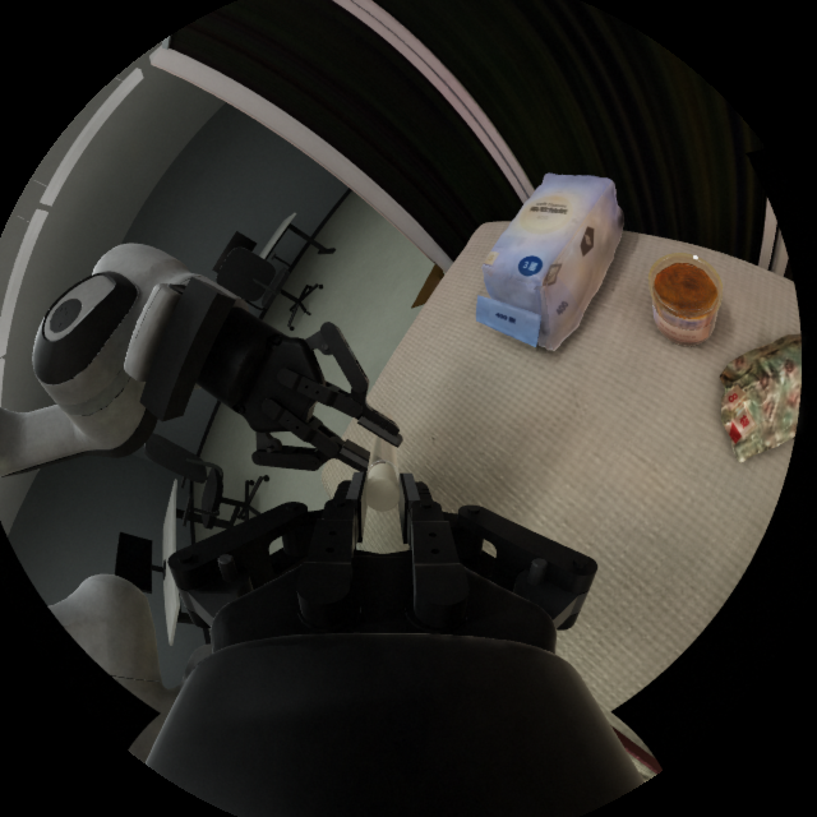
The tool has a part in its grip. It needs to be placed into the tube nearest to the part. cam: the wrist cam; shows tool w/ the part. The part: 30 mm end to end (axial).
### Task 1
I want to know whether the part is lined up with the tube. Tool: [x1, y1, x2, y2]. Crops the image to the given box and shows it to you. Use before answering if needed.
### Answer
[320, 420, 450, 550]
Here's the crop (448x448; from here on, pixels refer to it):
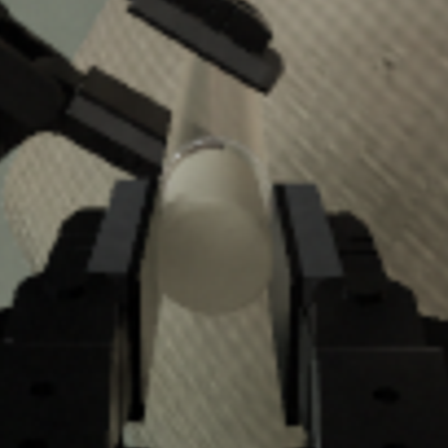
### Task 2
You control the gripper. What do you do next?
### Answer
Move the part 2 mm to the far side. Then slide it straight in.
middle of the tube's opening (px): (214, 189)
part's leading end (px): (213, 190)
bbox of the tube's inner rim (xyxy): [166, 144, 262, 233]
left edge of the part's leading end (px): (167, 188)
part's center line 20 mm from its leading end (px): (212, 235)
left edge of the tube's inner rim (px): (166, 186)
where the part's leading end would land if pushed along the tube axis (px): (214, 178)
